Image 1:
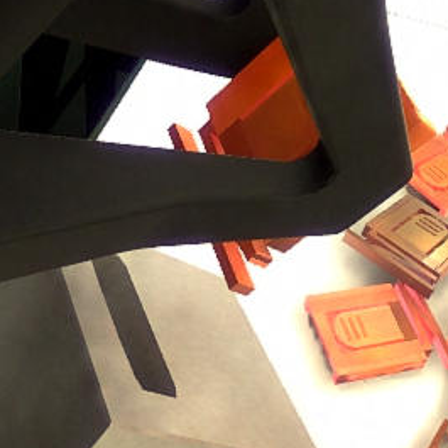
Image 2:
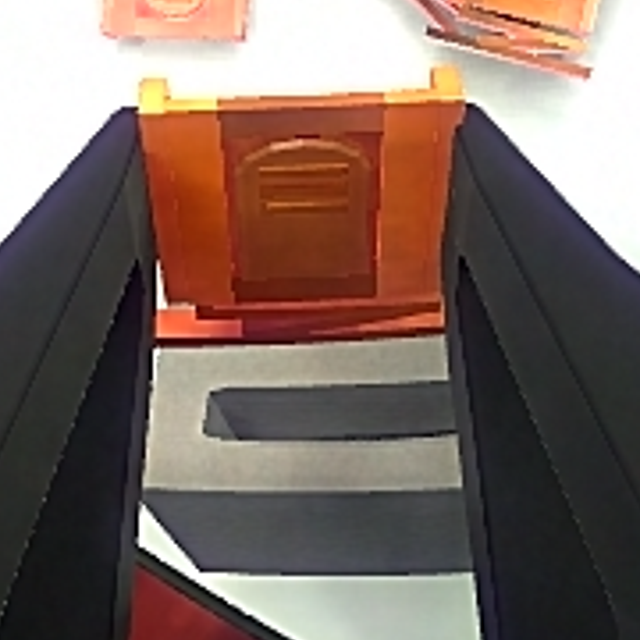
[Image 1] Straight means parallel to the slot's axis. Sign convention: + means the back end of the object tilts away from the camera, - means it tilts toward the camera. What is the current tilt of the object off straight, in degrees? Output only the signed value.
-6

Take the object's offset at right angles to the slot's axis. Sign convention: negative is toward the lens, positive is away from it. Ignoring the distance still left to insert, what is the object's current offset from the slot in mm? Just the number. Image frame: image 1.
-1

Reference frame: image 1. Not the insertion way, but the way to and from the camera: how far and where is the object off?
1 mm too close to the camera

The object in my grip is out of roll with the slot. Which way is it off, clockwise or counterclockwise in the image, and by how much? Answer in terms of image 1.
Counterclockwise, by 8°.

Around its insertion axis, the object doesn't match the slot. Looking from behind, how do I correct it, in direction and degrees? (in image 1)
Clockwise by 8°

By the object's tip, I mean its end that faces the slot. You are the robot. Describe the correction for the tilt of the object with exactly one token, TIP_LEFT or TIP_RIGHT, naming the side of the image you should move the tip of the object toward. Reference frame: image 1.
TIP_RIGHT

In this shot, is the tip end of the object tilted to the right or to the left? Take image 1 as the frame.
It's tilted to the left.

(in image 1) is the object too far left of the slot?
yes

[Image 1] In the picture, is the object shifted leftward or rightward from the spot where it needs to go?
It's shifted leftward.

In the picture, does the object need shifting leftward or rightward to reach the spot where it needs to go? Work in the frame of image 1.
It needs shifting rightward.
